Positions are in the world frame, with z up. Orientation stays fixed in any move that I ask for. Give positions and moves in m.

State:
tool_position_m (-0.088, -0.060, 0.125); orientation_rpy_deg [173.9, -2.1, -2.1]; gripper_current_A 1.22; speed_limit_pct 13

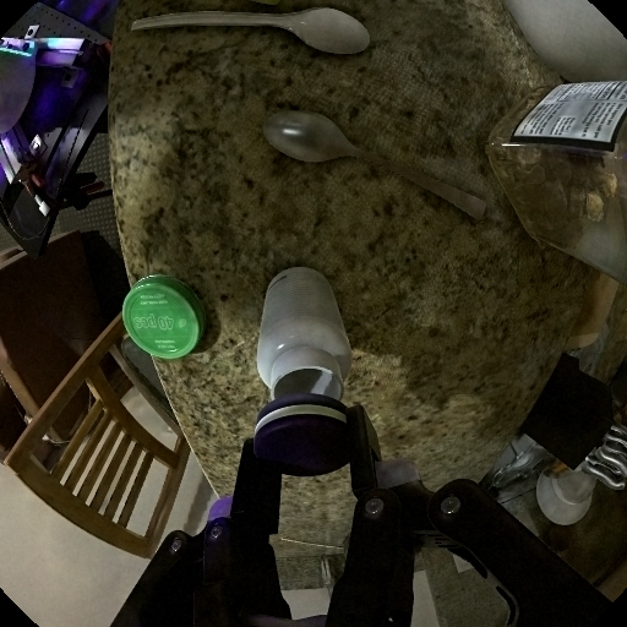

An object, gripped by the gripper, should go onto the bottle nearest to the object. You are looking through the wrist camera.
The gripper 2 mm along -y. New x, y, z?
(-0.088, -0.062, 0.125)
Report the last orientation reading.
[173.9, -2.1, -2.1]
